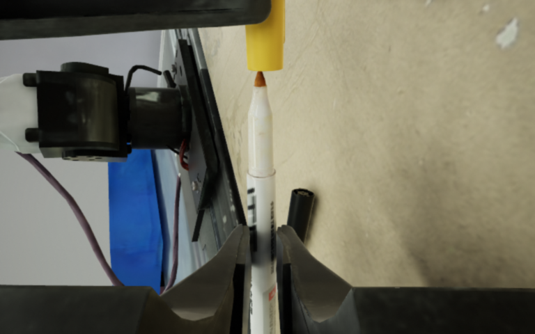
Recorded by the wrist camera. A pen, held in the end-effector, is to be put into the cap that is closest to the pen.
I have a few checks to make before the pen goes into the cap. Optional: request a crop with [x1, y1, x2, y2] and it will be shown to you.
[210, 40, 340, 170]
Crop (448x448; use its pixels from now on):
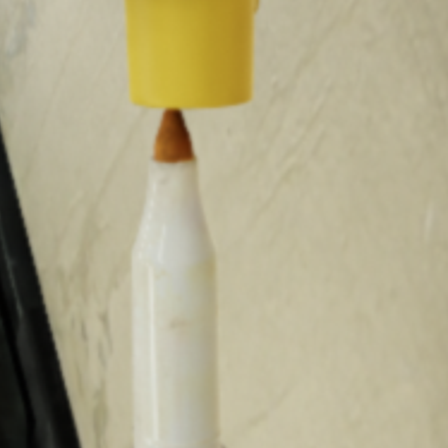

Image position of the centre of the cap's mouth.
(191, 99)

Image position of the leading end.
(172, 106)

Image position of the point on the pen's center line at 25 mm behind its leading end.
(176, 371)

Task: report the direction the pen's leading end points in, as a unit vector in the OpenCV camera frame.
[-0.01, -0.90, -0.43]

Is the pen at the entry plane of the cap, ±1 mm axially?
yes

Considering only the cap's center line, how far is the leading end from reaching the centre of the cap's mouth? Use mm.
0.4 mm

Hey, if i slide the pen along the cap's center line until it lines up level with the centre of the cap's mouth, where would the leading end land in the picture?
(172, 101)

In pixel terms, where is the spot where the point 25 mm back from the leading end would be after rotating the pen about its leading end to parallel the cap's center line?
(180, 377)

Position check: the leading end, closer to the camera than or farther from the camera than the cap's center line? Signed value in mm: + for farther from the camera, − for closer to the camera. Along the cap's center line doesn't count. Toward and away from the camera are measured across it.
-0.7

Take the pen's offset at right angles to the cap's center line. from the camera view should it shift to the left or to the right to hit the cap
to the right

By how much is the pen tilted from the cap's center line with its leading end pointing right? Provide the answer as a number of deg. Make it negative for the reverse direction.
+1

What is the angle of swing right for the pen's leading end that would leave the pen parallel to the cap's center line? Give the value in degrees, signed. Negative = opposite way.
-1
